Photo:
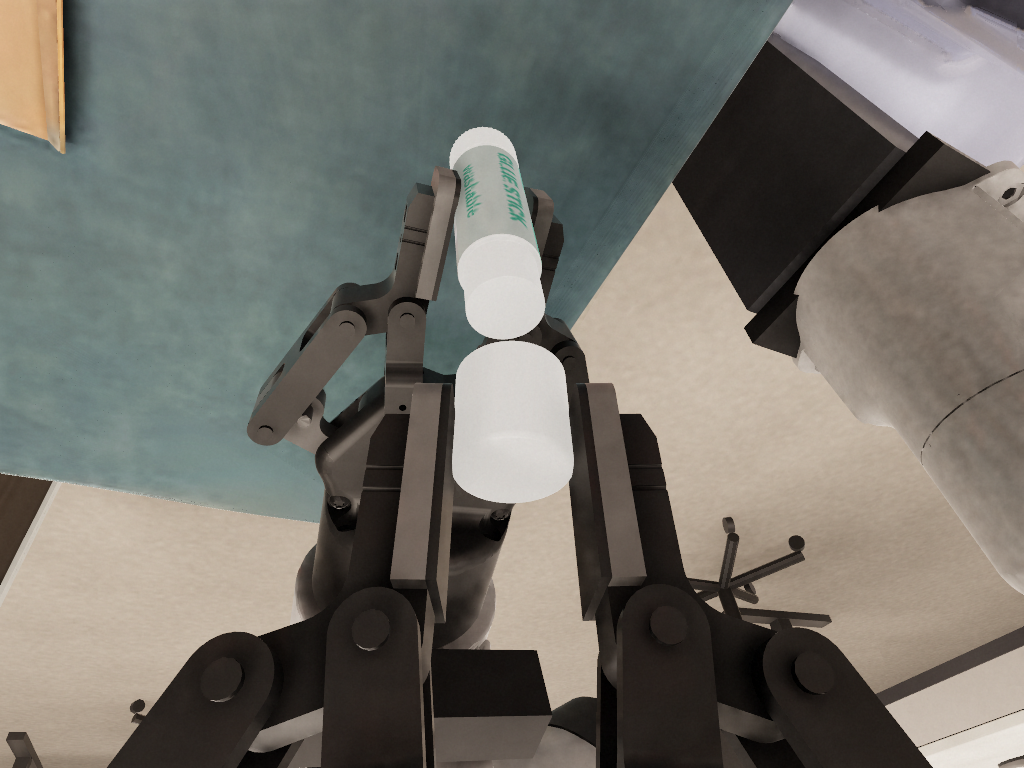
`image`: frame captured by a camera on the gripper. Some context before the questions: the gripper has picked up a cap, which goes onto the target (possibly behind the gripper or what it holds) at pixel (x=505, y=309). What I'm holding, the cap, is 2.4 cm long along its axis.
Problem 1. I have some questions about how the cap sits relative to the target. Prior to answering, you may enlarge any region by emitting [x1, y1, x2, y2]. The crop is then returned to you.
[340, 230, 660, 550]
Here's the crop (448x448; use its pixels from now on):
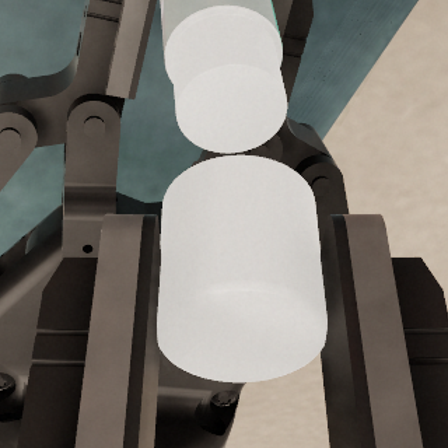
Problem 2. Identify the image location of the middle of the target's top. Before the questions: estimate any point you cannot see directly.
[232, 111]
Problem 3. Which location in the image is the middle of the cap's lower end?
[238, 209]
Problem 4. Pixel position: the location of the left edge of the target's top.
[176, 120]
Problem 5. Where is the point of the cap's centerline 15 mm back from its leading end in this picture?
[240, 287]
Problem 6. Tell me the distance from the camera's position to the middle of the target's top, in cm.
15.4 cm
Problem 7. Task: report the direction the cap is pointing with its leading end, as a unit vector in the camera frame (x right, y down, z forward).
[-0.02, -0.74, 0.67]
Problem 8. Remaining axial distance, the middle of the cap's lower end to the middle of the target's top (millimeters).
28.3 mm
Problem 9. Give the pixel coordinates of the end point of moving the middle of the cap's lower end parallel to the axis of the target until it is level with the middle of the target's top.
[222, 95]
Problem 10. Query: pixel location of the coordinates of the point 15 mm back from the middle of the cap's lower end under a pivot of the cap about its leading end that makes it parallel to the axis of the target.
[249, 284]
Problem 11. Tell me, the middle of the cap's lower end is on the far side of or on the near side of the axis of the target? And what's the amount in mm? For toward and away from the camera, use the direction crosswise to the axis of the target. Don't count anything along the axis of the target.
3.9 mm to the near side
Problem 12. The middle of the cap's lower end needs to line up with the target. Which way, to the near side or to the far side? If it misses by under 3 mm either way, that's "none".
far side
